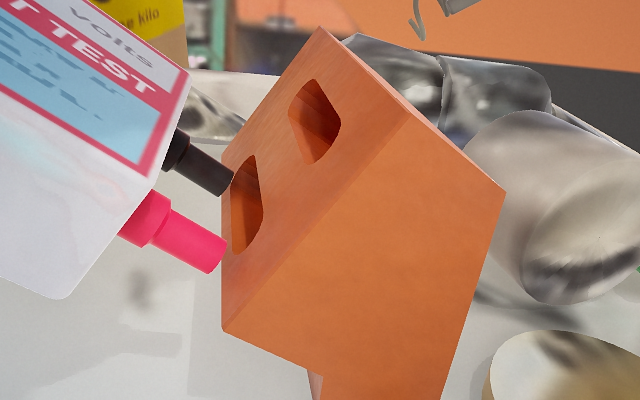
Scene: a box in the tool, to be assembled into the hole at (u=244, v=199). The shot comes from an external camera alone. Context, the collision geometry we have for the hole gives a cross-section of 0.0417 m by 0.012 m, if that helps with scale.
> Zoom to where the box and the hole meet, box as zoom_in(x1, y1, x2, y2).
zoom_in(0, 50, 350, 400)
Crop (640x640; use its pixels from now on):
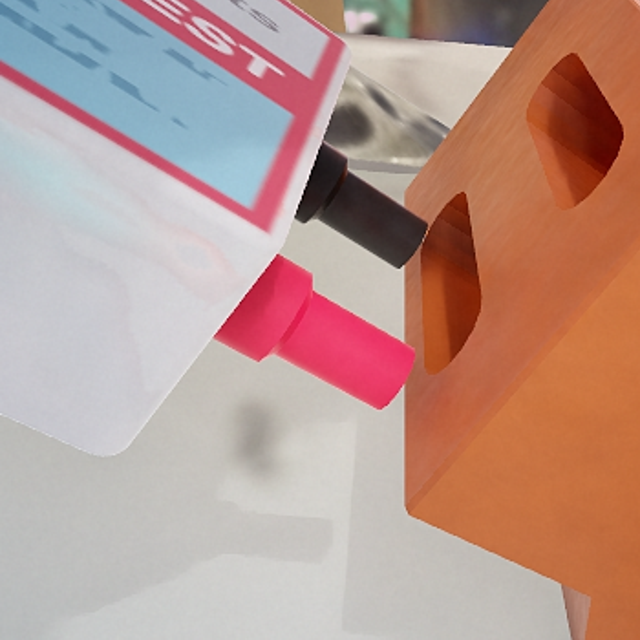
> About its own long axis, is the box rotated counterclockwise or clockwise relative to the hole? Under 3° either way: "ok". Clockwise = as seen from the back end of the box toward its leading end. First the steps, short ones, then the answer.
Across its leading end, its midline runs from [385, 325] to [422, 283]
Matched to the hole, that would run from [385, 326] to [422, 281]
So it's rolled about 5° clockwise
Answer: Clockwise
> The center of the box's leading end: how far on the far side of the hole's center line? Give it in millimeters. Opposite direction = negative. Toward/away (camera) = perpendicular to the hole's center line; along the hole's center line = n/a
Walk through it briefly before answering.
Leading end at [404, 304], hole at [447, 272]
Gap along the axis ≈ 4.9 mm
Pushed straight in, it lands at [436, 322]
Its miss has a component of 15.9 px to the near side
Scale that way ≈ 2.36 px/mm
Offset = 15.9 / 2.36 = 6.7 mm
Answer: -6.7
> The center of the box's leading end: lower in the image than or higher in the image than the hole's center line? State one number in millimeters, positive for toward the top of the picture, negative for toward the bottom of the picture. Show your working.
Leading end at [404, 304], hole at [447, 272]
Gap along the axis ≈ 4.9 mm
Pushed straight in, it lands at [436, 322]
Its miss has a component of 48.7 px toward the bottom of the picture
Scale that way ≈ 7.58 px/mm
Offset = 48.7 / 7.58 = 6.4 mm
Answer: -6.4
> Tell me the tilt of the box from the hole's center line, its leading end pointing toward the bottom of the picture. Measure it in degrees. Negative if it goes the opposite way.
1
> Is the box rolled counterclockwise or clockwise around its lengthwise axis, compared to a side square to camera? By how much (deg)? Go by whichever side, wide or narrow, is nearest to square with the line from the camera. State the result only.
31° clockwise
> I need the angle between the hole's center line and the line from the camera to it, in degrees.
72
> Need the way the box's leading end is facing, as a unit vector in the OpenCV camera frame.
[0.76, 0.51, 0.41]
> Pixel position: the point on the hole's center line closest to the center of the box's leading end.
[417, 254]
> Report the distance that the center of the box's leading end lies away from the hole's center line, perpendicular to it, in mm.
9.3
